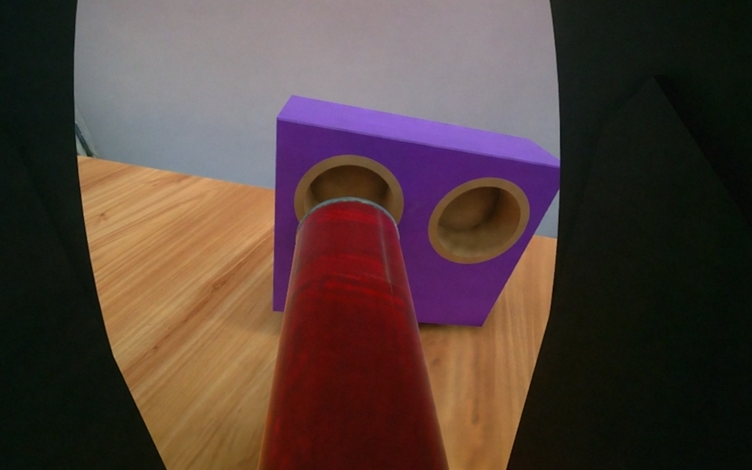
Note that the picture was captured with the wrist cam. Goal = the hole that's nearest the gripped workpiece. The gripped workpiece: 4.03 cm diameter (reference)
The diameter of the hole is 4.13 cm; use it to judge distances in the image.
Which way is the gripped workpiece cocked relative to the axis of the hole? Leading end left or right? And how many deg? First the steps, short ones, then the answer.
Leading end at [348, 239]
50 mm back along its center line: [351, 354]
If it were straight, that would be at [348, 346]
The difference has a component of 2.7 px right
At about 3.66 px/mm, that's 2.7 / 3.66 = 0.7 mm
Its rear end leans asin(0.7 / 50) = 1° that way, so its leading end points left
Final answer: left, 1 deg
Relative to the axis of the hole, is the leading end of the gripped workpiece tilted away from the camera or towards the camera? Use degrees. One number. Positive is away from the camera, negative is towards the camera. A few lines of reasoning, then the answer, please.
If it were straight, the gripped workpiece would be seen about 35° from end-on
It's seen about 39° from end-on
Its rear end leans 39 - 35 = 4° away from the camera, so its leading end points towards the camera
Final answer: -4
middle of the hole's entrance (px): [349, 207]
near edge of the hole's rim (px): [349, 164]
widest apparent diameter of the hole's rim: 90 px
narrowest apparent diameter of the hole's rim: 78 px
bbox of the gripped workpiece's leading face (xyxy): [296, 196, 398, 275]
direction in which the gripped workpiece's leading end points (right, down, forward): [-0.08, -0.62, 0.78]
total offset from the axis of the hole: 1.1 mm
